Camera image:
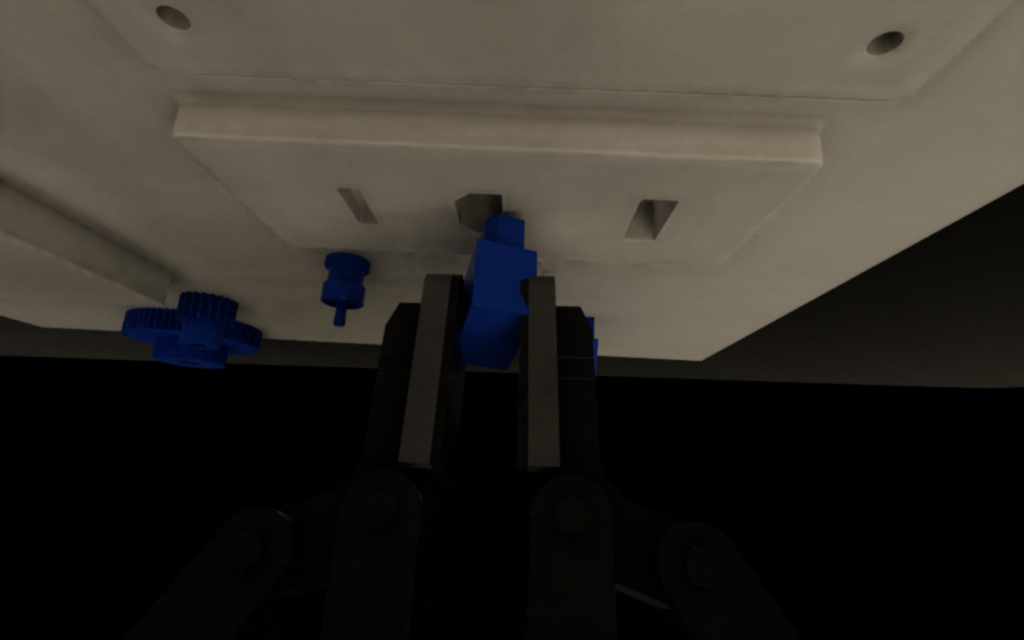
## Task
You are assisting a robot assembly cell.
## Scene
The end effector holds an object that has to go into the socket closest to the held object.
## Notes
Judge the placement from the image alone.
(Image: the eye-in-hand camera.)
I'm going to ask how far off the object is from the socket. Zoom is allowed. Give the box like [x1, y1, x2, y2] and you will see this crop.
[350, 110, 640, 400]
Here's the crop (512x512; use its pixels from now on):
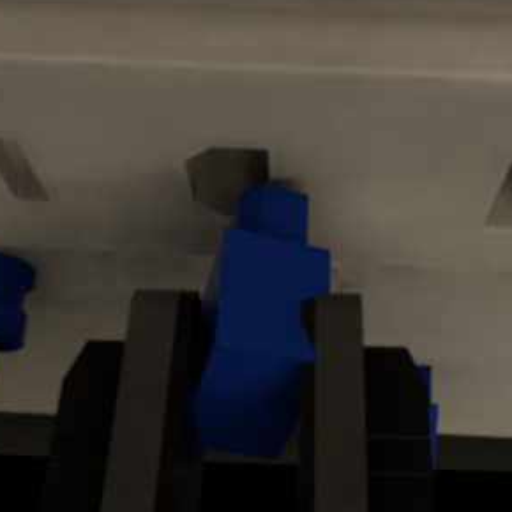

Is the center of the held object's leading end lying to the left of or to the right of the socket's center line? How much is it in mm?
right, 4.2 mm

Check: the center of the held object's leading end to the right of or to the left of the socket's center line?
right

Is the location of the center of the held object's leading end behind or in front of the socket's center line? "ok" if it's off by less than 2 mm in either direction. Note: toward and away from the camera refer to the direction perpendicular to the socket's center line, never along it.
ok

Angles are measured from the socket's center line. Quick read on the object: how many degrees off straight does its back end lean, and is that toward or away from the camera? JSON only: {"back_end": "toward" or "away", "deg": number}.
{"back_end": "toward", "deg": 19.7}
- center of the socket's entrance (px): [229, 185]
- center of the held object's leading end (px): [259, 233]
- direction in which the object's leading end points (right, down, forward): [0.03, -0.82, 0.57]
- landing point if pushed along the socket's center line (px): [262, 193]
